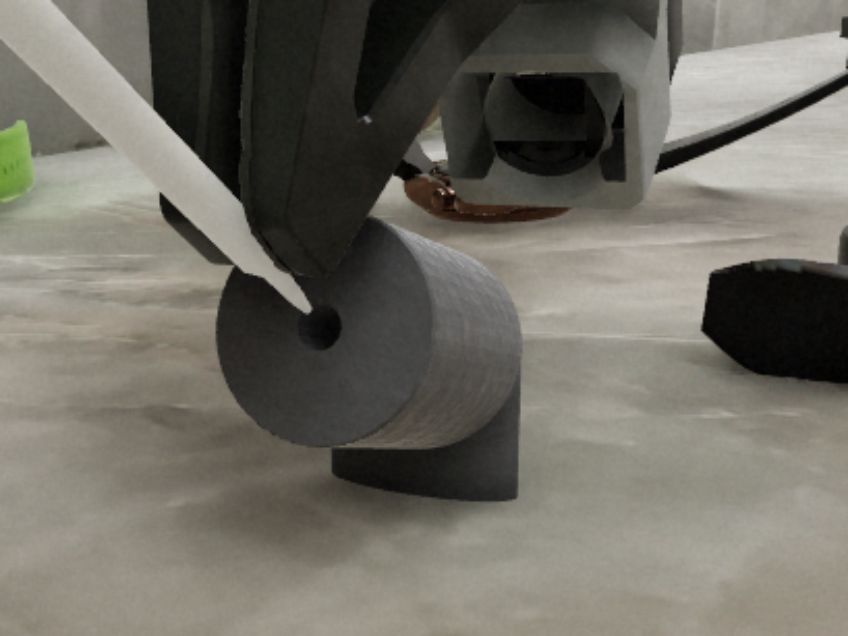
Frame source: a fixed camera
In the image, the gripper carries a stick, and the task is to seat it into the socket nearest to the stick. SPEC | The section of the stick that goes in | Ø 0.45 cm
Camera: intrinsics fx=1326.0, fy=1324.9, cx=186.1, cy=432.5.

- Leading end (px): (308, 309)
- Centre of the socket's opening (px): (319, 327)
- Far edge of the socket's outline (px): (298, 322)
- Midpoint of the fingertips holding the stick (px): (247, 248)
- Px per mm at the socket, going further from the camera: 8.1
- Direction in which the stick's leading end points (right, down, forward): [0.44, 0.29, 0.85]
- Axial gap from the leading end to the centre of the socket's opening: 3 mm
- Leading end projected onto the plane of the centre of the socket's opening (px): (318, 312)
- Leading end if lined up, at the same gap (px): (308, 325)
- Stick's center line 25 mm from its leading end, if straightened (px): (196, 284)
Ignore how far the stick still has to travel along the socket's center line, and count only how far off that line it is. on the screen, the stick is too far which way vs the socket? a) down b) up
b
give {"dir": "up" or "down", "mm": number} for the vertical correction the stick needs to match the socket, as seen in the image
{"dir": "down", "mm": 2}
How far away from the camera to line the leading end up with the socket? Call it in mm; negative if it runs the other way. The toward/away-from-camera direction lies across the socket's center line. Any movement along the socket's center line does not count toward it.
0
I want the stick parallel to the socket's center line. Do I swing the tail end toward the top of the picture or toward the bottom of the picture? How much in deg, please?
16 deg down
